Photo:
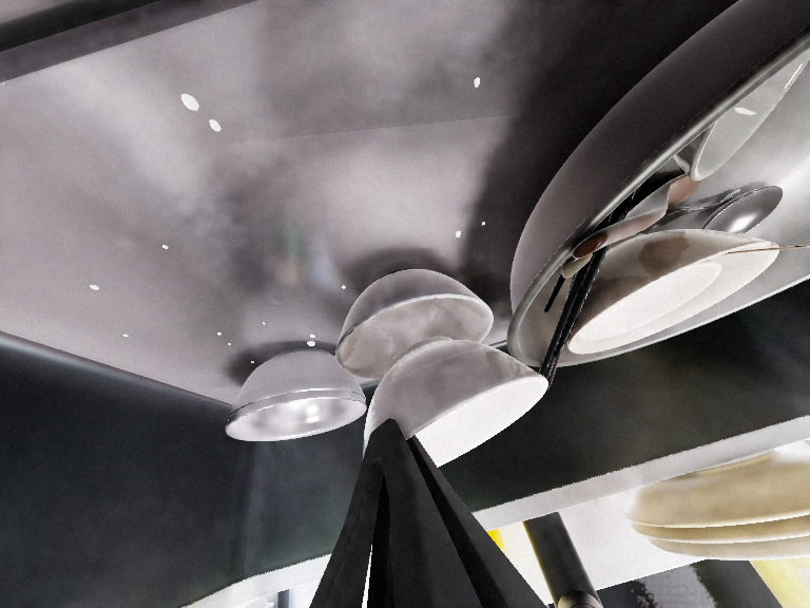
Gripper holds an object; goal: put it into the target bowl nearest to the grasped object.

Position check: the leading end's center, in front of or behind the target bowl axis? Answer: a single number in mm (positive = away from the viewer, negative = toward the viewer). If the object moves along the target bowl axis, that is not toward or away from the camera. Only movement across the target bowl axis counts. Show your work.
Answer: Leading end at (420, 361), target bowl at (417, 346)
Gap along the axis ≈ 11.8 mm
Pushed straight in, it lands at (416, 346)
Its miss has a component of 0.2 px toward the viewer
Scale that way ≈ 0.6 px/mm
Offset = 0.2 / 0.6 = 0.3 mm
Answer: -0.3
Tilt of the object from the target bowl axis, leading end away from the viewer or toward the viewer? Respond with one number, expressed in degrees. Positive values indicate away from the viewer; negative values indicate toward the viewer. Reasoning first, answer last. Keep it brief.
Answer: If it were straight, the object would be seen about 68° from end-on
It's seen about 64° from end-on
Its tail end leans 68 - 64 = 4° toward the viewer, so its leading end points away from the viewer
Answer: 4
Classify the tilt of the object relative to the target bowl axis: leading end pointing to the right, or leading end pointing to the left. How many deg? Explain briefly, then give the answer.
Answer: Leading end at (420, 361)
50 mm back along its center line: (457, 432)
If it were straight, that would be at (443, 439)
The difference has a component of 15.8 px to the right
At about 1.73 px/mm, that's 15.8 / 1.73 = 9.1 mm
Its tail end leans asin(9.1 / 50) = 10° that way, so its leading end points to the left
Answer: 10 deg left
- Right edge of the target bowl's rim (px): (489, 324)
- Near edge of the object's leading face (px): (414, 341)
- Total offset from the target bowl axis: 0.9 mm
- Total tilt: 12 deg
